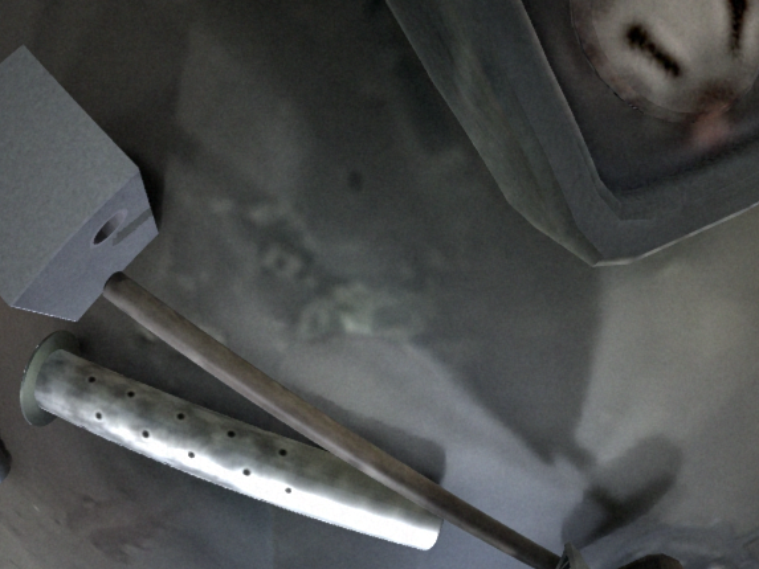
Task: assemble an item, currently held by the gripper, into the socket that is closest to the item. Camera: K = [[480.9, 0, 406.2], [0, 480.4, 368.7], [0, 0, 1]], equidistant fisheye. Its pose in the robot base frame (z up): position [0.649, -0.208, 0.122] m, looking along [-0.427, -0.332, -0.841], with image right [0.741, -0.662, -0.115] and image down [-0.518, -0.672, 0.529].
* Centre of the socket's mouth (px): (108, 228)
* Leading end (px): (110, 282)
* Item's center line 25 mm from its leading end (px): (192, 340)
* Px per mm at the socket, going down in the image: 4.5
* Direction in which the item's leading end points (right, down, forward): [-0.79, -0.54, -0.28]
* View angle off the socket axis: 72°
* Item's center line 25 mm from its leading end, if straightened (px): (182, 354)
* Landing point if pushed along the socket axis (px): (90, 261)

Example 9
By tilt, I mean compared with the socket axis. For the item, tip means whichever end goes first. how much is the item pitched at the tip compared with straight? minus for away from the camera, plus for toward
-5°

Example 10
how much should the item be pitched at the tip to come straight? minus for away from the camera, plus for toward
+5°

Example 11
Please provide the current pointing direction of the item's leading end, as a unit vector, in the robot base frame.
[-0.18, 0.98, 0.04]

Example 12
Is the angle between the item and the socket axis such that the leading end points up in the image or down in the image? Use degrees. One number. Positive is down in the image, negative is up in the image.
+9

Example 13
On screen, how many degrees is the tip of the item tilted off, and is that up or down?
9°, down

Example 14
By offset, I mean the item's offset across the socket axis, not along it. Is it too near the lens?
No

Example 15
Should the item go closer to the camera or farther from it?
Closer

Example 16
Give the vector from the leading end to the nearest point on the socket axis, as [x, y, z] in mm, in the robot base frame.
[11.3, 0.0, 0.1]
